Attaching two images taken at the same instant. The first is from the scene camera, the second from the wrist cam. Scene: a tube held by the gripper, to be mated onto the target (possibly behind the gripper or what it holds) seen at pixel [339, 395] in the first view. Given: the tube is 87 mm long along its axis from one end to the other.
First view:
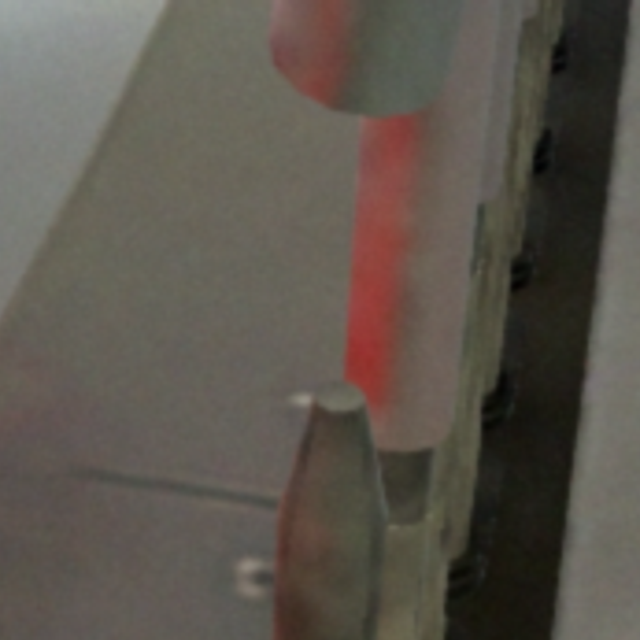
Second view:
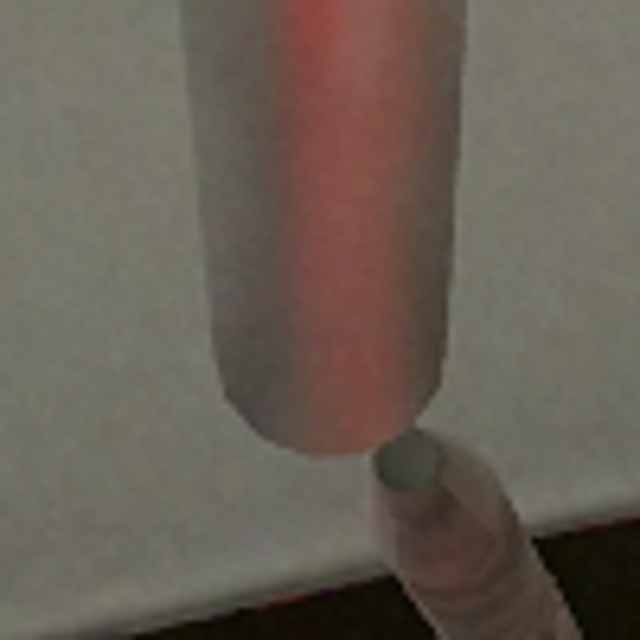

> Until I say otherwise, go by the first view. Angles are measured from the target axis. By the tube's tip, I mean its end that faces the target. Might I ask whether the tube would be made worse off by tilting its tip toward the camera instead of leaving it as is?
No
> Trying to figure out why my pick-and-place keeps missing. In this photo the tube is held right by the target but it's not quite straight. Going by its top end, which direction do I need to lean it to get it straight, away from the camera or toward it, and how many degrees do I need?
Away from the camera, 11°
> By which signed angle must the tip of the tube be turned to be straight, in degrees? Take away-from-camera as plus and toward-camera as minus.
-11°
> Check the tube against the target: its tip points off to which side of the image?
Left
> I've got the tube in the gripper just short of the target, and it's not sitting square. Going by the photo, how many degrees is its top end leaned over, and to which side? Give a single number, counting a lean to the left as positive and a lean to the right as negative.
-6°
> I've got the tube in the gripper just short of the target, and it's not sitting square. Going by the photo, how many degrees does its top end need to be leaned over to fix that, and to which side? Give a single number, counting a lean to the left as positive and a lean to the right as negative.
6°
